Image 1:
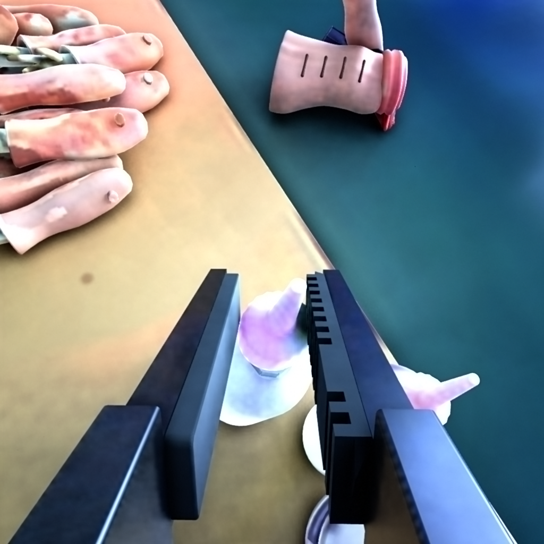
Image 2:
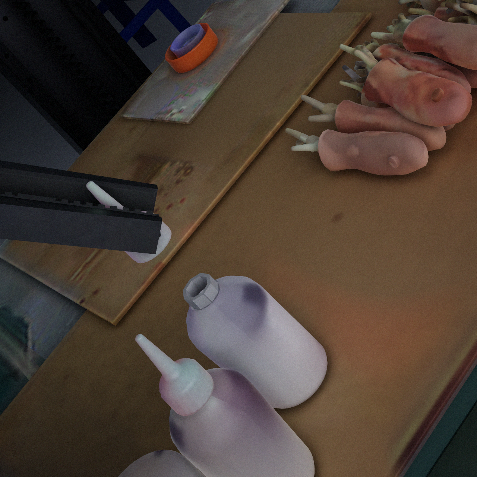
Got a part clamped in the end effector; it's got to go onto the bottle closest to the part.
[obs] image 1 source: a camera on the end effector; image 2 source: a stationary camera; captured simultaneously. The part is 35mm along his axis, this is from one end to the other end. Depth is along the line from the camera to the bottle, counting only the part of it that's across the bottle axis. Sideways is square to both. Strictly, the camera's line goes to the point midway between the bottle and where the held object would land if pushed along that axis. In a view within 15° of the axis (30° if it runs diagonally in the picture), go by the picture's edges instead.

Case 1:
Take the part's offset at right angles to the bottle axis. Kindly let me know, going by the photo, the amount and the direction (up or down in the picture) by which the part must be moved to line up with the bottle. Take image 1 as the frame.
Up, 1.6 mm
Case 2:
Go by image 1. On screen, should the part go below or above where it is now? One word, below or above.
above
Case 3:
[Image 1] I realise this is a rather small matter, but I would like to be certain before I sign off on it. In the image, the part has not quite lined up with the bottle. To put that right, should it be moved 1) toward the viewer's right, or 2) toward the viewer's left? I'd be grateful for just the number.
1
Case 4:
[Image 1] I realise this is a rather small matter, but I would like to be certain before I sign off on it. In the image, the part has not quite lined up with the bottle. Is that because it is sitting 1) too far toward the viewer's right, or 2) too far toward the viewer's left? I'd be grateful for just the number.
2
